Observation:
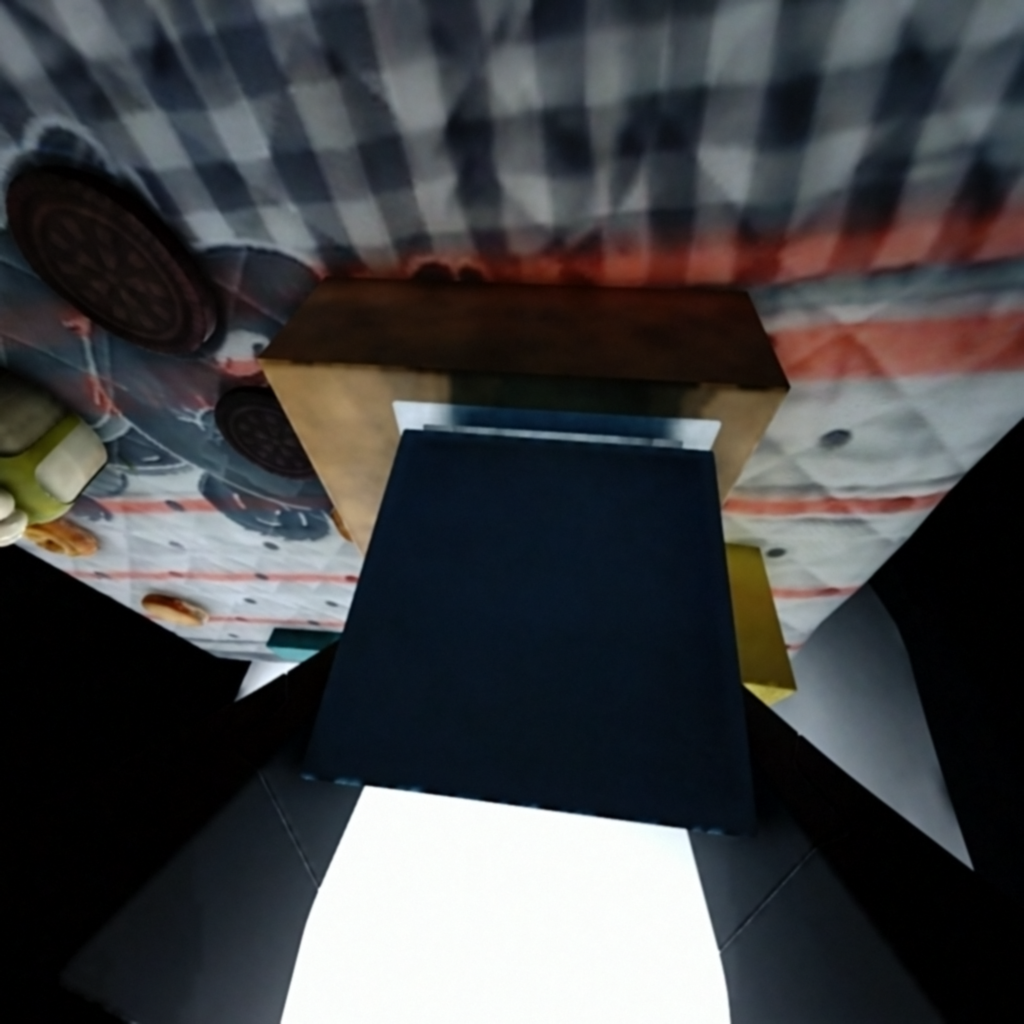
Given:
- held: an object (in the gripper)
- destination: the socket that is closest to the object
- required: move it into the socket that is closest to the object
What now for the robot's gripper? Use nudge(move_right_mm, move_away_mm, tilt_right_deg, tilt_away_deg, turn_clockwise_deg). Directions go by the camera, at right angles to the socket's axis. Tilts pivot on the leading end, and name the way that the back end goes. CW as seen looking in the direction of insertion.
nudge(-0.8, 11.9, 0, -10, 0)
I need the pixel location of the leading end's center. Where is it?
x=546, y=512
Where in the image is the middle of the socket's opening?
x=543, y=514
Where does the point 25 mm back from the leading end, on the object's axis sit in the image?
x=537, y=609
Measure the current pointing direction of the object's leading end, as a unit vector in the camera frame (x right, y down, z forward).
[0.12, -0.87, 0.47]
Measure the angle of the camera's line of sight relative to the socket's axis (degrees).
51.8
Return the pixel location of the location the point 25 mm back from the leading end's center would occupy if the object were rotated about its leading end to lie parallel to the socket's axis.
x=538, y=602
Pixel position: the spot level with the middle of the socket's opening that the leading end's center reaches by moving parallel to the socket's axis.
x=548, y=486
